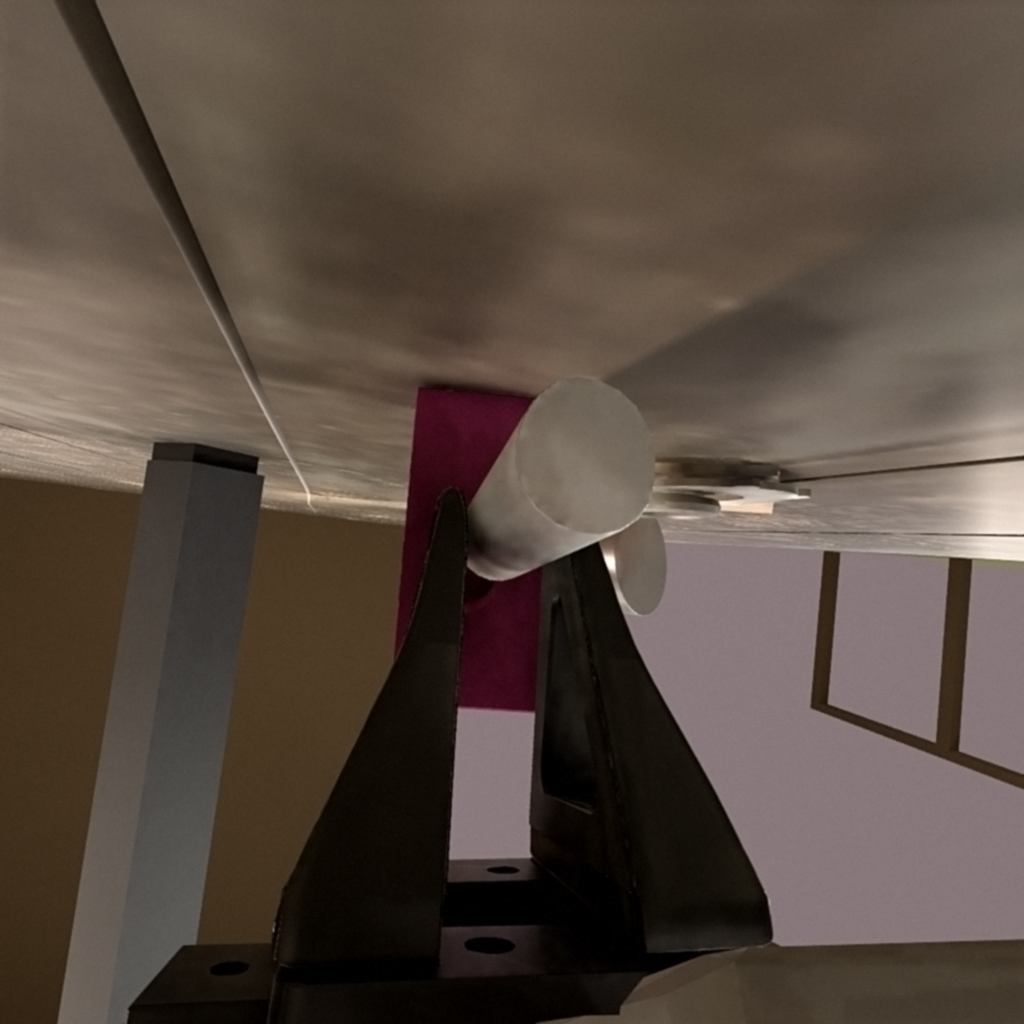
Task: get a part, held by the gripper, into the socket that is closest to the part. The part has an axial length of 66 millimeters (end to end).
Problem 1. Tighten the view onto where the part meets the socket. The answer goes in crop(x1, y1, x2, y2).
crop(390, 450, 630, 690)
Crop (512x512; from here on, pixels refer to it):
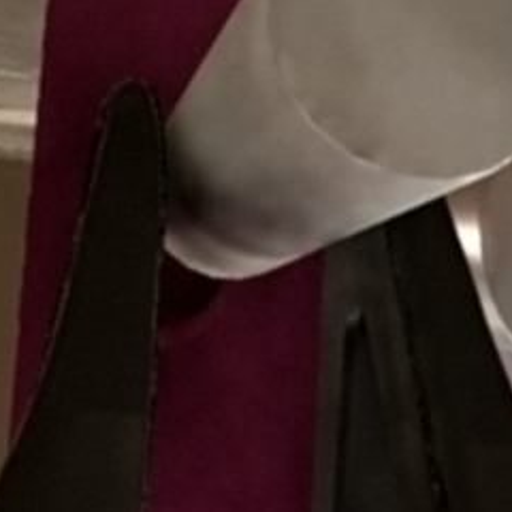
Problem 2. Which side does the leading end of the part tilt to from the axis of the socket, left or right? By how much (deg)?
10° left
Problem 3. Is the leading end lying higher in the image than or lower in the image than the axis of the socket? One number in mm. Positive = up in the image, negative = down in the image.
8.8
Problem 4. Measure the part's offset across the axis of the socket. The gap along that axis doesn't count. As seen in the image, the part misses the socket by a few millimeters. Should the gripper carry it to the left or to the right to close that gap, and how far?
To the left, 8.8 mm
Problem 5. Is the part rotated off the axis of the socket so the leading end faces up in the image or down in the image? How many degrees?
9° down
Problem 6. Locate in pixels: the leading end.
(226, 189)
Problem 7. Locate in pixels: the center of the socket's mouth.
(151, 262)
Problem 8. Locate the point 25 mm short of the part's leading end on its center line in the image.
(282, 144)
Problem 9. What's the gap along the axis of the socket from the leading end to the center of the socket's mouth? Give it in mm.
Can't tell exactly from nearly end-on: roughly 9 to 25 mm. A look from the side would help.
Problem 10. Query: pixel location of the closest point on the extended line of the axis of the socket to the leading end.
(145, 270)
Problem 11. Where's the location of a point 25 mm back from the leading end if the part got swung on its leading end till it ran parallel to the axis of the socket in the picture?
(234, 186)
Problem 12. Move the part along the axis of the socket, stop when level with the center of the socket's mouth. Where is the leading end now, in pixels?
(223, 190)
